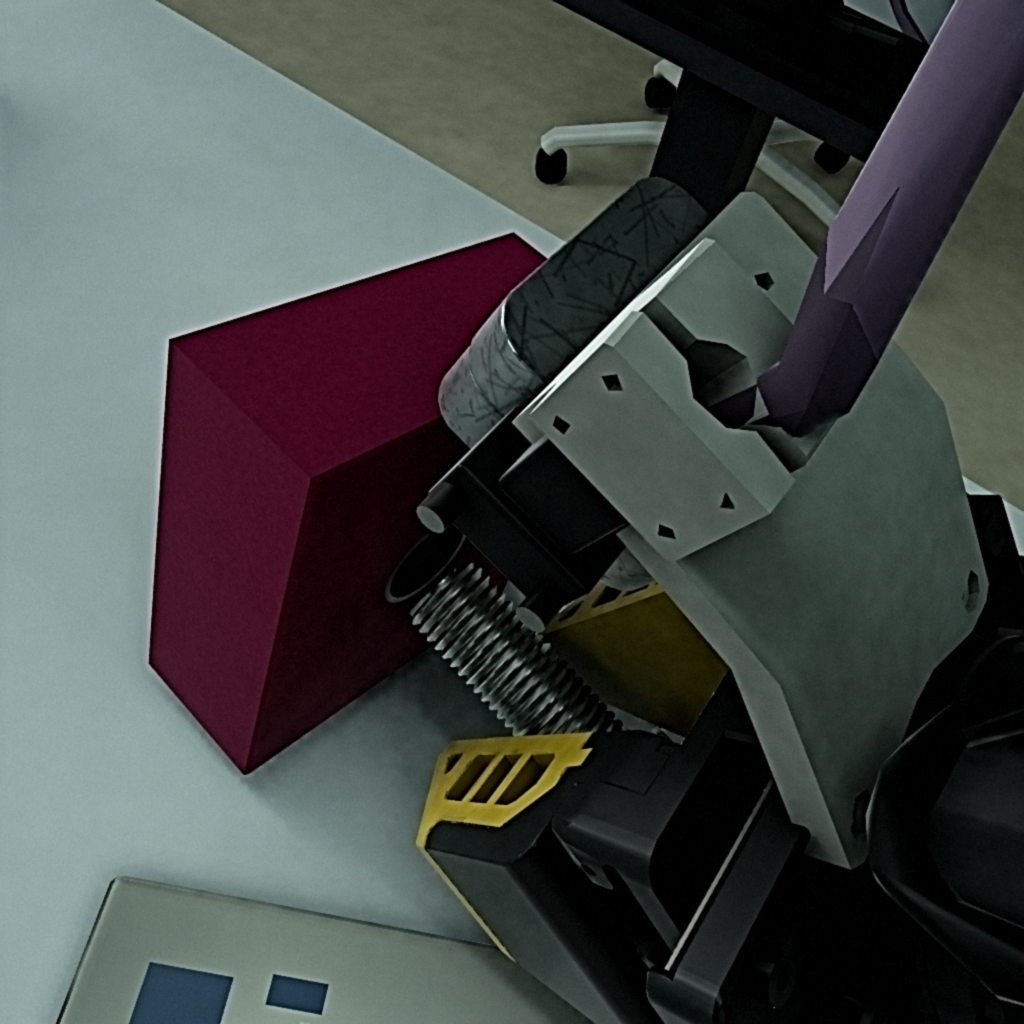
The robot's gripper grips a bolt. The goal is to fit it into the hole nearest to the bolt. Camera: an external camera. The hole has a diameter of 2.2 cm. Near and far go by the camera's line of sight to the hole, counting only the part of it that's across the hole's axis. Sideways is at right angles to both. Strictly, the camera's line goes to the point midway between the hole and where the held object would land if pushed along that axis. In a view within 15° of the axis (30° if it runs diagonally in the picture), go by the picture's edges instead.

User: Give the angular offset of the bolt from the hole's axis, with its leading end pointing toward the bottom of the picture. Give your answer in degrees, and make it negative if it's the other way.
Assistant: -3

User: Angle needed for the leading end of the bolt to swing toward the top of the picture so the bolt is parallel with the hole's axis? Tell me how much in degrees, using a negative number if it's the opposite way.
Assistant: -3

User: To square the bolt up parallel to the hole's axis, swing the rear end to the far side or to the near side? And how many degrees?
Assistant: near side, 14°

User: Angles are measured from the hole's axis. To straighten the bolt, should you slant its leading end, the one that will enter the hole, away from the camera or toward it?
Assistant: away

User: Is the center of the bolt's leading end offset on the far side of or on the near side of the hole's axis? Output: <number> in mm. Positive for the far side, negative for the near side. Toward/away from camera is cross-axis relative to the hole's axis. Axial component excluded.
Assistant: +1.2
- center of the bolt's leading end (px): (438, 585)
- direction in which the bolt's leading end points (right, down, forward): [-0.68, -0.73, 0.06]
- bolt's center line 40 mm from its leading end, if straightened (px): (571, 714)
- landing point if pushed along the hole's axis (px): (421, 569)
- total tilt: 15°
